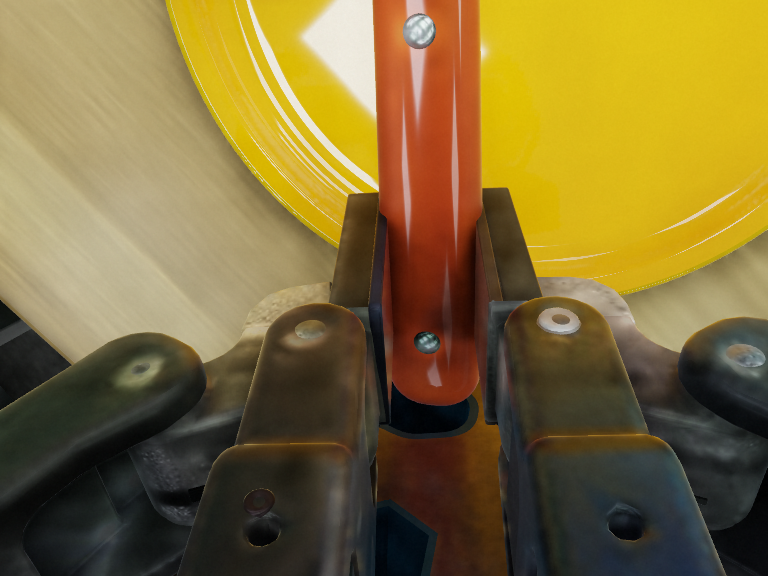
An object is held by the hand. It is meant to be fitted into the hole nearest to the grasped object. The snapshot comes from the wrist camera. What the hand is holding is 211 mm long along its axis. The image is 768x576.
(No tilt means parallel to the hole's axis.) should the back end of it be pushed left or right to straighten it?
right
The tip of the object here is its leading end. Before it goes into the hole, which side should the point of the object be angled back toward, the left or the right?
It should be angled back toward the left.
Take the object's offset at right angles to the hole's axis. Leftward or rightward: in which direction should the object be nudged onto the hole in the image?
Leftward
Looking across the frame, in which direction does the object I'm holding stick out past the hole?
To the right.
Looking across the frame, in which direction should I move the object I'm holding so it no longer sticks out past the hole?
To the left.
